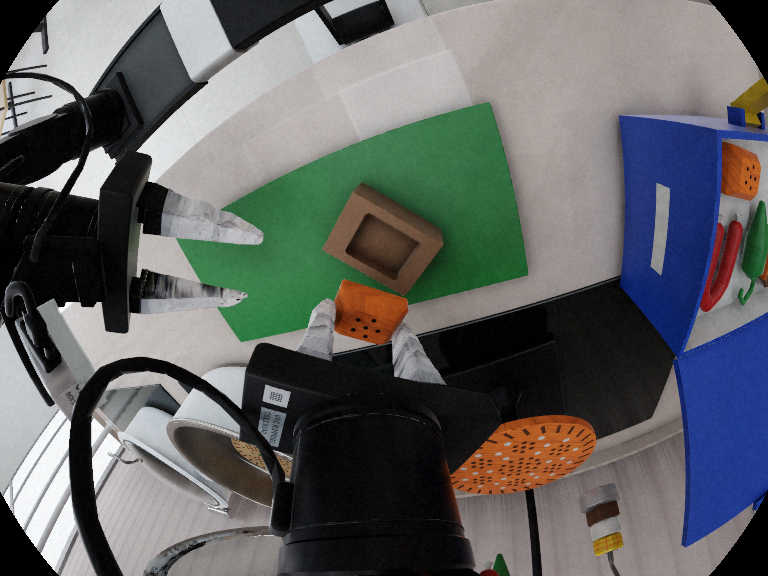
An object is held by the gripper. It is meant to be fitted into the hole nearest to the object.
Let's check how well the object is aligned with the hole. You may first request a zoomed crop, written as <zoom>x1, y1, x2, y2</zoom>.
<zoom>280, 180, 510, 410</zoom>
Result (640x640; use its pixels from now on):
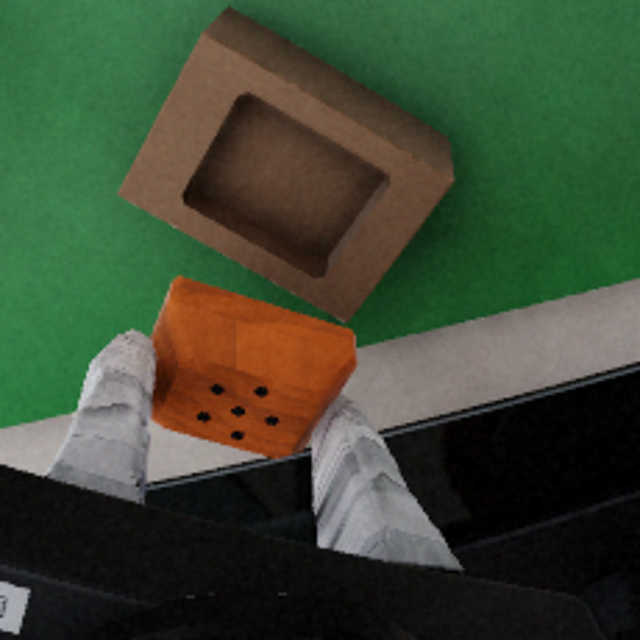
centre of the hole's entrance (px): [283, 189]
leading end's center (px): [242, 353]
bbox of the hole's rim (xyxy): [178, 88, 395, 282]
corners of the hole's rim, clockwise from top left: [242, 88], [395, 178], [321, 282], [178, 201]
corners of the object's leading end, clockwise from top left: [177, 271], [355, 327], [297, 422], [136, 376]
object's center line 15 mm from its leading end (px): [239, 398]
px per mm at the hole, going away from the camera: 3.5
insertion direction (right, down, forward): [0.13, -0.52, 0.85]
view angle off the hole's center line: 25 degrees
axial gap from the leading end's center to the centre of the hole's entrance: 37.5 mm
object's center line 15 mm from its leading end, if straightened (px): [230, 391]
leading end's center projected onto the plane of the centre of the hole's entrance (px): [265, 275]
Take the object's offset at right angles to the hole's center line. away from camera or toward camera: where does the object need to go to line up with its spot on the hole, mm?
toward camera, 26.4 mm
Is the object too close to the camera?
No.
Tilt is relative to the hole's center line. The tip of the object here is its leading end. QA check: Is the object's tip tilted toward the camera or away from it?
The tip is tilted 5° toward the camera.
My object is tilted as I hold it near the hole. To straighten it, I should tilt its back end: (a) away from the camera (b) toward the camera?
b
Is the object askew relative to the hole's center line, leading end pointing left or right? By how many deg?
left, 9 degrees
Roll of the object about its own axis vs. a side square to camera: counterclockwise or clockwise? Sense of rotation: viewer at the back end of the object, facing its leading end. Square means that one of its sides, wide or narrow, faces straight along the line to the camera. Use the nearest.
clockwise
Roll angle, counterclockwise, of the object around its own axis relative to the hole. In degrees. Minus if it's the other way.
7
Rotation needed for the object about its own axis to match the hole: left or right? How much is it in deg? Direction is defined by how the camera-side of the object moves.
right, 7 degrees
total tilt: 10 degrees
